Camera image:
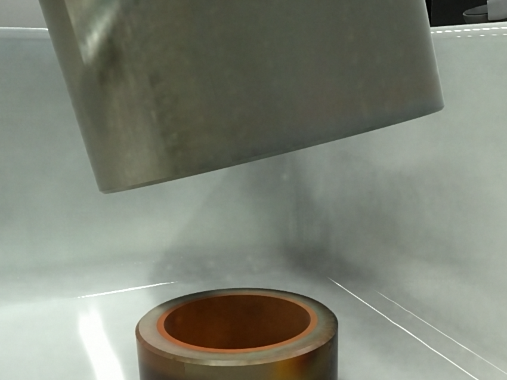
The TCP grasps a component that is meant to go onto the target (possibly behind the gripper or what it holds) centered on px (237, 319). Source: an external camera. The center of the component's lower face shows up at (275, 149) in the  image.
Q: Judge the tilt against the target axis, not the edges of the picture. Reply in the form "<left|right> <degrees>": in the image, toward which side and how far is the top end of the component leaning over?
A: left 13

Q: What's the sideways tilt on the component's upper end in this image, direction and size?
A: Left, 13°

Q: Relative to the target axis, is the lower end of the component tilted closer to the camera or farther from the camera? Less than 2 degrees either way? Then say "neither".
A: closer

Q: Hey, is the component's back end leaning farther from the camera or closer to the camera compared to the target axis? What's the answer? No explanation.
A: farther

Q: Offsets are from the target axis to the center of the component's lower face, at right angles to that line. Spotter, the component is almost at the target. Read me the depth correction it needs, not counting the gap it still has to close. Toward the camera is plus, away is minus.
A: +21.7 mm

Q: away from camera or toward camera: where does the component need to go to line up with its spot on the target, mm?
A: toward camera, 21.7 mm

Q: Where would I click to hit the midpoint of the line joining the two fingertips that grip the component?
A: (272, 48)

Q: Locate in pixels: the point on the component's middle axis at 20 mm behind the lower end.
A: (254, 68)

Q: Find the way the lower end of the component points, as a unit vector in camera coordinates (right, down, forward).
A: [0.23, 0.94, 0.23]

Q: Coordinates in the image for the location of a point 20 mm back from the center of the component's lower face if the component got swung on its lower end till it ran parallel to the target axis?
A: (273, 65)

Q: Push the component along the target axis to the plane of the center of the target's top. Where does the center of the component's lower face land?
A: (278, 288)
